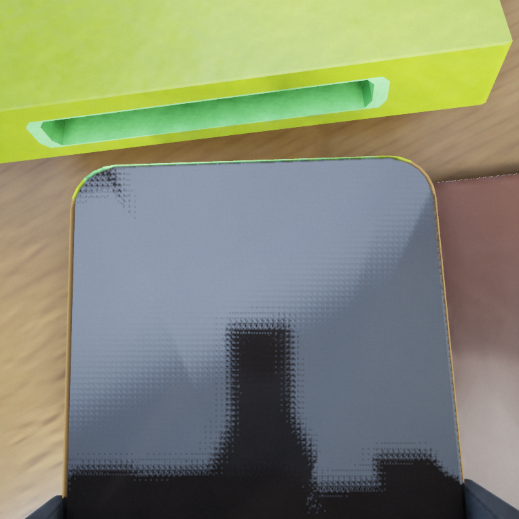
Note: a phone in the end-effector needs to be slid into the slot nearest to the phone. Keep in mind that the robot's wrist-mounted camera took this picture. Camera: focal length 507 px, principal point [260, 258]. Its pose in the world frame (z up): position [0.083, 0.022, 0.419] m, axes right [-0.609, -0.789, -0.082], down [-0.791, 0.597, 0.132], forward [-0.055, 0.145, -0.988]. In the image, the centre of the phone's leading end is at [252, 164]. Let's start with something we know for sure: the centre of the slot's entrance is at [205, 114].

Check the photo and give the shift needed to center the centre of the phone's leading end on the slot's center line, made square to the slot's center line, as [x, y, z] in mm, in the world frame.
[5.0, 8.8, -0.5]

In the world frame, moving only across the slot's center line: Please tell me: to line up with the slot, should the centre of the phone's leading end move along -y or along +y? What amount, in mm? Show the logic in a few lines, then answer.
Move right ≈ -9.9 mm, along [-0.58, -0.80, -0.14]
Move to the far side ≈ 2.2 mm, along [-0.33, 0.39, -0.86]
y: -9.9 × -0.8 + 2.2 × 0.39 = 8.8 mm
=> +y, 8.8 mm

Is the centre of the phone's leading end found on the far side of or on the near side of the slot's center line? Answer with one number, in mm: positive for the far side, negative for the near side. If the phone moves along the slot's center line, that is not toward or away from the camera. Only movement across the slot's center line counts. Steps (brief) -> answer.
Leading end at [252, 164], slot at [205, 114]
Gap along the axis ≈ 14.9 mm
Pushed straight in, it lands at [249, 107]
Its miss has a component of 6.5 px to the near side
Scale that way ≈ 2.92 px/mm
Offset = 6.5 / 2.92 = 2.2 mm
=> -2.2

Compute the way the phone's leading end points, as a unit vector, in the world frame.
[0.79, -0.54, -0.29]

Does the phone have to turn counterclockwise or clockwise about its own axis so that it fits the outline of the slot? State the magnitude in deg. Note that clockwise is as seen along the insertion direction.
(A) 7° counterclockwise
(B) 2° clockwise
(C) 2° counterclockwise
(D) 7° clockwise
A

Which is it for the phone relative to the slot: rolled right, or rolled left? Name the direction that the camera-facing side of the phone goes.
right

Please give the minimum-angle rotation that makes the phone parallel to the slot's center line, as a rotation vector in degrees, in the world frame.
[8, 10, 2]

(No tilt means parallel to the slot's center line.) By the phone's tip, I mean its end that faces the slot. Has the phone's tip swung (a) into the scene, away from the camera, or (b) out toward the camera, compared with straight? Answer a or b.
b
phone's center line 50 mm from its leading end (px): [261, 411]
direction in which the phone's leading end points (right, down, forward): [-0.04, -0.98, 0.17]
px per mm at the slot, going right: 4.5
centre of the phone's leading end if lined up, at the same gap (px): [205, 171]
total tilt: 13°
